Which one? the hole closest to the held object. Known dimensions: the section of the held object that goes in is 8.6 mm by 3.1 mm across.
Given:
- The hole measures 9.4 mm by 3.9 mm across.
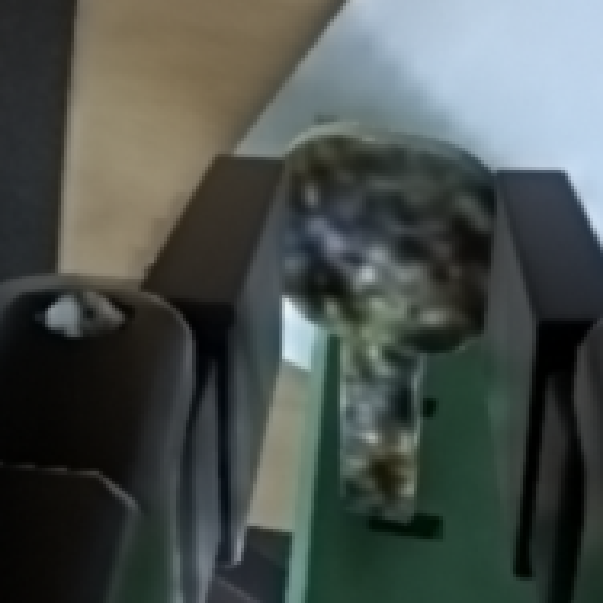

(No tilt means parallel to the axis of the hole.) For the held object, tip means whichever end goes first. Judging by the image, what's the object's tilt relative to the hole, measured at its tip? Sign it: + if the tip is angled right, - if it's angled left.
11°
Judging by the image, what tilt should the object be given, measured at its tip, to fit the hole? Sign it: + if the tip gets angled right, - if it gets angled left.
-11°
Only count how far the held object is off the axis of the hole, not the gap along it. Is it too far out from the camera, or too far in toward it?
Too far in toward the camera, 1.2 mm.
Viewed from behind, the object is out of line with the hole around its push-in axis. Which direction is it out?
Clockwise
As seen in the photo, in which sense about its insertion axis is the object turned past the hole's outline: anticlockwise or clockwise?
clockwise
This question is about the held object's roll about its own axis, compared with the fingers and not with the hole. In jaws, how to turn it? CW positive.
-14°
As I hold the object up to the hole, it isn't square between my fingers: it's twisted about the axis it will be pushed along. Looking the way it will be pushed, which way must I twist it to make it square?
Counterclockwise
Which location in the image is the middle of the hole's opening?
(405, 523)
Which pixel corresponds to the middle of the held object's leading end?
(378, 507)
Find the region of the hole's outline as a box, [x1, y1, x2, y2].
[367, 506, 442, 540]
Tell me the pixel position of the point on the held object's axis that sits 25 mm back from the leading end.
(383, 362)
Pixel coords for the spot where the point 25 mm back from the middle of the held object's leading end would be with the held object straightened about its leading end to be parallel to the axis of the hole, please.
(428, 368)
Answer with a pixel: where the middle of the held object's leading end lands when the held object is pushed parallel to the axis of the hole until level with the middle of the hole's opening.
(373, 520)
